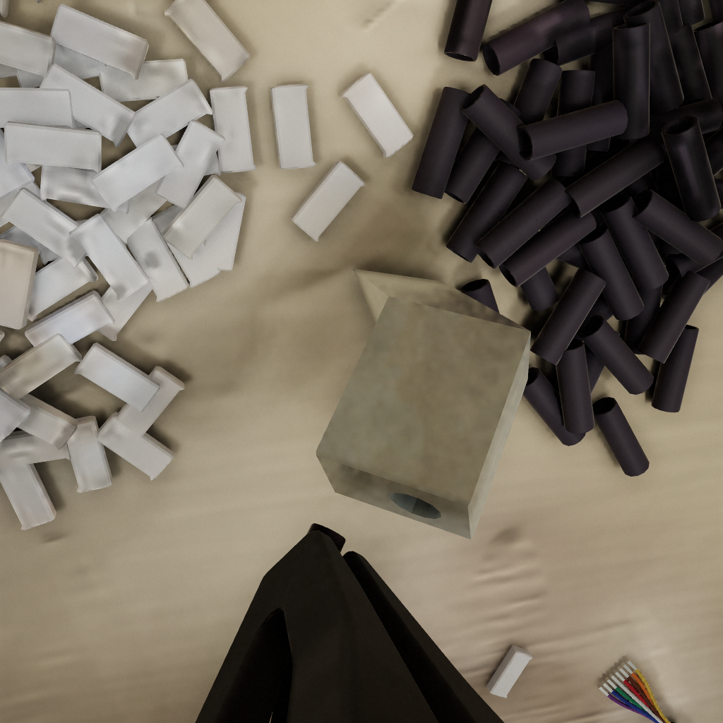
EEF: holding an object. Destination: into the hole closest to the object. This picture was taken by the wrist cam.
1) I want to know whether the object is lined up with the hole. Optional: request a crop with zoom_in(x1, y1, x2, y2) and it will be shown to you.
zoom_in(230, 360, 490, 620)
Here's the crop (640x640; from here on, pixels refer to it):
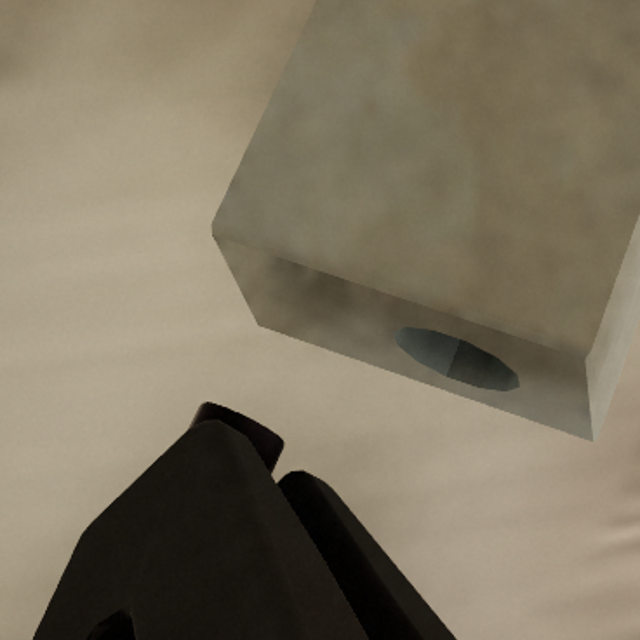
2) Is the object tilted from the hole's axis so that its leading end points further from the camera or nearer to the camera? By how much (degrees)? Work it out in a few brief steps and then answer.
Leading end at [243, 422]
10 mm back along its center line: [179, 555]
If it were straight, that would be at [184, 556]
The difference has a component of 1.8 px further from the camera
At about 2.33 px/mm, that's 1.8 / 2.33 = 0.8 mm
Its back end leans asin(0.8 / 10) = 5° that way, so its leading end points nearer to the camera
=> 5° nearer
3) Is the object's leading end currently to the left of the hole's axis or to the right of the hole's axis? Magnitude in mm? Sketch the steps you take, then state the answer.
Leading end at [243, 422], hole at [456, 359]
Gap along the axis ≈ 5.7 mm
Pushed straight in, it lands at [275, 349]
Its miss has a component of 170.1 px to the left
Scale that way ≈ 14.81 px/mm
Offset = 170.1 / 14.81 = 11.5 mm
=> 11.5 mm left
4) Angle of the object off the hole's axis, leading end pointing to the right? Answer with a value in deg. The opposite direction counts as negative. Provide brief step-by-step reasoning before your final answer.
Leading end at [243, 422]
10 mm back along its center line: [179, 555]
If it were straight, that would be at [184, 556]
The difference has a component of 5.4 px to the left
At about 14.63 px/mm, that's 5.4 / 14.63 = 0.4 mm
Its back end leans asin(0.4 / 10) = 2° that way, so its leading end points to the right
=> 2
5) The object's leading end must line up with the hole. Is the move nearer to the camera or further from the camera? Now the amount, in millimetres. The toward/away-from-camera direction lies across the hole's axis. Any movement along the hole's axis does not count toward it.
15.3 mm nearer
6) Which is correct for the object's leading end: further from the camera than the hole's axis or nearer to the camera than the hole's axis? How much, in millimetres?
15.3 mm further
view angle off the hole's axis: 73°
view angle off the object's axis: 82°
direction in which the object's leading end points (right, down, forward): [0.42, -0.83, 0.36]
